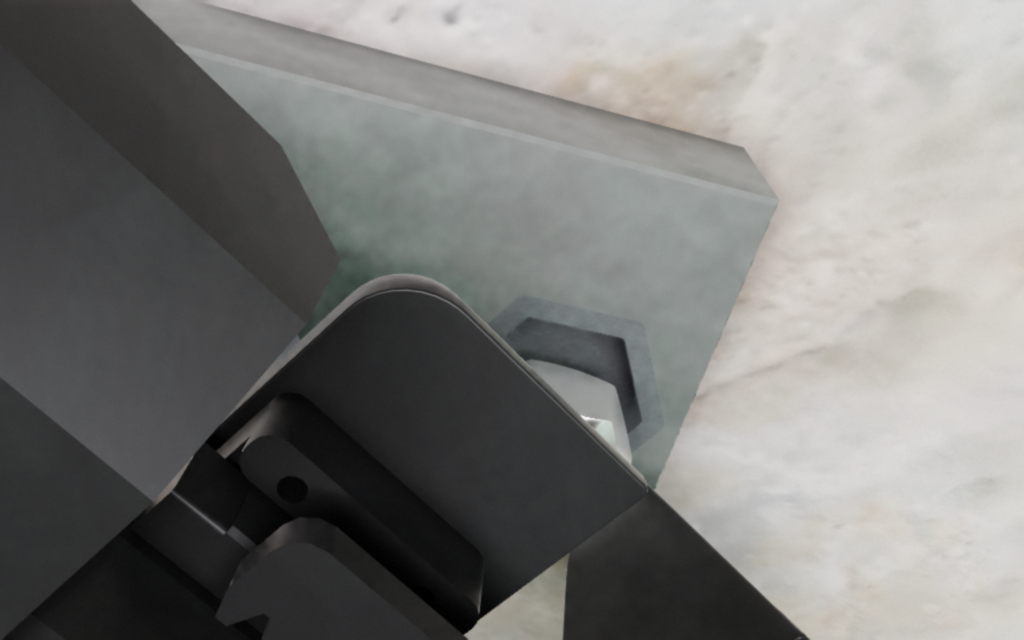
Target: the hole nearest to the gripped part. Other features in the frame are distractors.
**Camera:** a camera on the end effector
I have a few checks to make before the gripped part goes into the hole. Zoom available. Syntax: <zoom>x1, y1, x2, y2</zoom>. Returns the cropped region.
<zoom>330, 240, 710, 620</zoom>
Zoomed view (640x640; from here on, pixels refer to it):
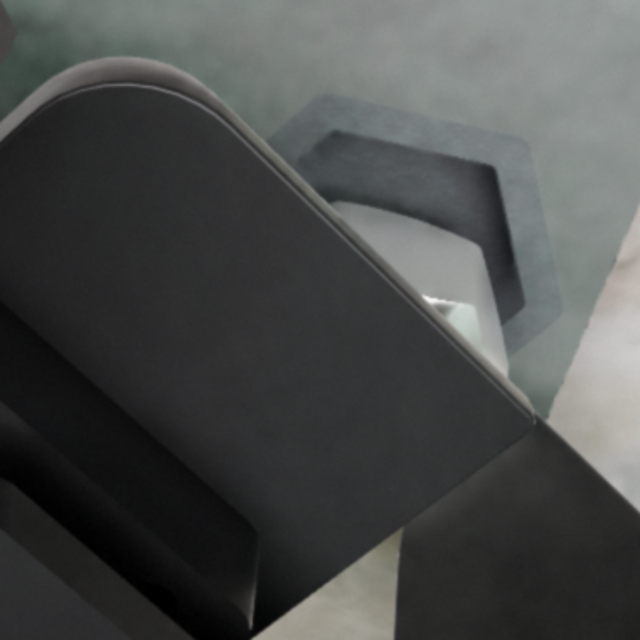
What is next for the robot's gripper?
Tilt the gripped part's rear end 10° right, pivoting on its leading end. Move the gripped part 2 mm toward the camera. Then push it straight in.
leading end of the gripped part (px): (371, 315)
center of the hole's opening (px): (369, 272)
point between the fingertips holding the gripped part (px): (393, 333)
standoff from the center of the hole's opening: 4 mm
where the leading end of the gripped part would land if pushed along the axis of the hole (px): (368, 293)
